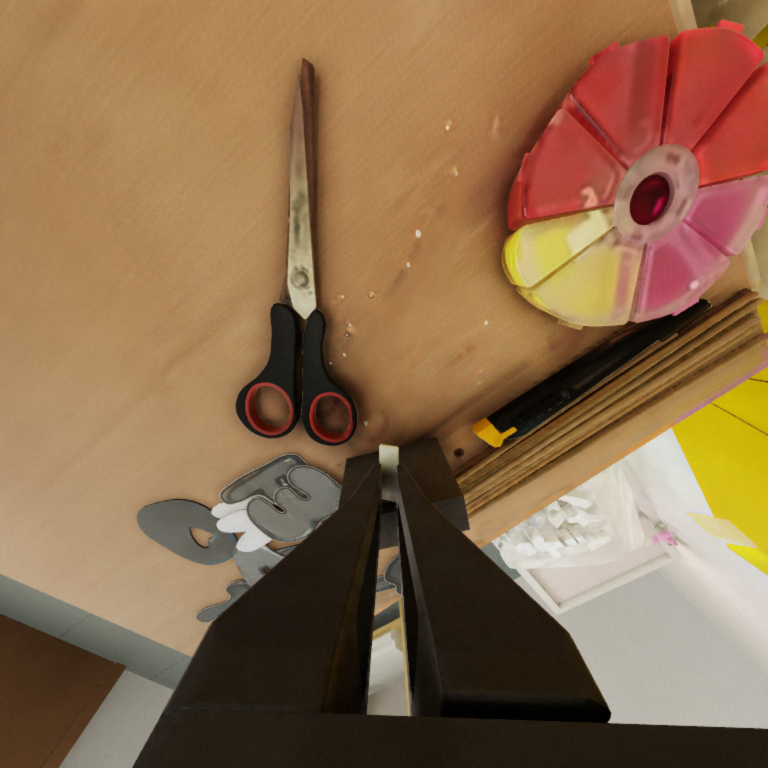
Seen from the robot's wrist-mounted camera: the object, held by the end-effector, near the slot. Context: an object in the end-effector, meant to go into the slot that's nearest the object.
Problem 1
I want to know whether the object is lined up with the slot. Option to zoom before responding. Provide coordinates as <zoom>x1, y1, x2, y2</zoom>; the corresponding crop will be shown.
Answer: <zoom>330, 440, 430, 540</zoom>
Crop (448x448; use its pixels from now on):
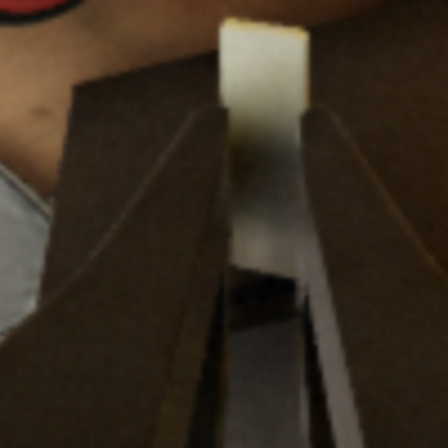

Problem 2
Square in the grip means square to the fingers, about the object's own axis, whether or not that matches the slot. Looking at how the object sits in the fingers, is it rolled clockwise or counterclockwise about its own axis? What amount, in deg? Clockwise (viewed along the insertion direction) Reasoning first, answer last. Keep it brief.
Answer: Across its leading end, its midline runs from (226, 258) to (305, 277)
Square in the fingers, that would run from (224, 267) to (306, 268)
So it's rolled about 16° clockwise
Final answer: Clockwise, 16 deg

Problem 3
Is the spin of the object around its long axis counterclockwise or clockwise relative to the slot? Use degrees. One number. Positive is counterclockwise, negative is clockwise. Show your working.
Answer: Across its leading end, its midline runs from (226, 258) to (305, 277)
Matched to the slot, that would run from (224, 270) to (306, 265)
So it's rolled about 20° clockwise
Final answer: -20

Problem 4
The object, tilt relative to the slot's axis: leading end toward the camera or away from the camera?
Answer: Away

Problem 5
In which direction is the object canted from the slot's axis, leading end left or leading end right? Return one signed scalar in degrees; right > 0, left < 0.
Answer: -13

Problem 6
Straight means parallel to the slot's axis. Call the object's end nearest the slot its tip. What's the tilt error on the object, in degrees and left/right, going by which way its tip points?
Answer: 13° left
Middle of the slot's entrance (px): (264, 288)
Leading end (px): (265, 267)
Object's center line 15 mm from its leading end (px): (263, 152)
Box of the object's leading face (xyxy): [224, 252, 307, 283]
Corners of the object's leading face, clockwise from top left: (228, 252), (307, 271), (303, 283), (224, 264)
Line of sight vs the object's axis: 43 deg
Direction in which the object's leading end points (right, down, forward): [0.02, 0.93, 0.35]
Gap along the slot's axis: 2.6 mm
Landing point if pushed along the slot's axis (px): (271, 286)
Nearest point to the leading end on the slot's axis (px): (258, 270)
